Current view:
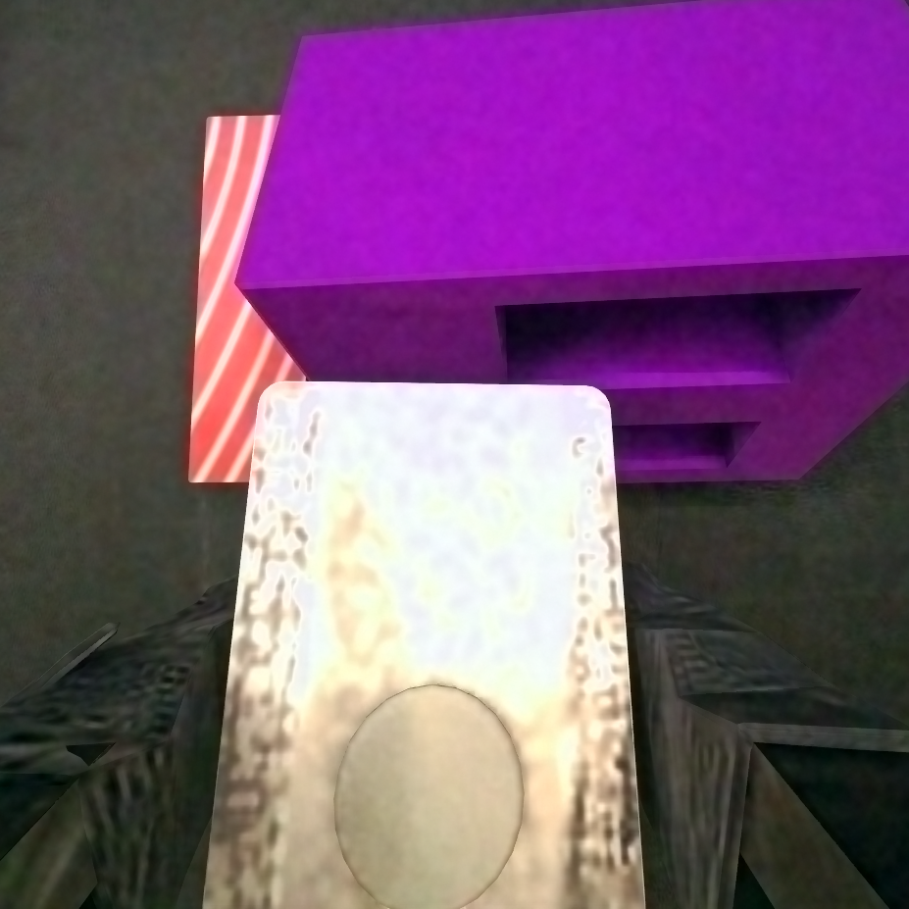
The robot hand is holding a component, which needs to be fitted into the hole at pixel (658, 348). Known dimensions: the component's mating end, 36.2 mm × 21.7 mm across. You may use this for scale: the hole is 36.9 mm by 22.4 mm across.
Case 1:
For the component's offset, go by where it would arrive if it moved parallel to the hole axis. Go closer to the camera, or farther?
Closer.
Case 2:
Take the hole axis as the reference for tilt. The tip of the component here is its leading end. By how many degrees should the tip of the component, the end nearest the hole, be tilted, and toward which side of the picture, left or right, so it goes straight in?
2° to the left
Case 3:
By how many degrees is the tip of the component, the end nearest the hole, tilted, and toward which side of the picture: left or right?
2° to the right
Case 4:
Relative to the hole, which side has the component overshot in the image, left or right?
Left
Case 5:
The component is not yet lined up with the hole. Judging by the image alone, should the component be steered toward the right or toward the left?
Toward the right
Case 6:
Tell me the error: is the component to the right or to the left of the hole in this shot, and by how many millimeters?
To the left, 26.5 millimeters
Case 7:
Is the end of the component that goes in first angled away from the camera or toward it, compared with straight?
toward
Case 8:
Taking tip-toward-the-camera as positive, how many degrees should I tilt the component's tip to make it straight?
-15 degrees
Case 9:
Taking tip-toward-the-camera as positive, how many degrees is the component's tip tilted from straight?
15 degrees
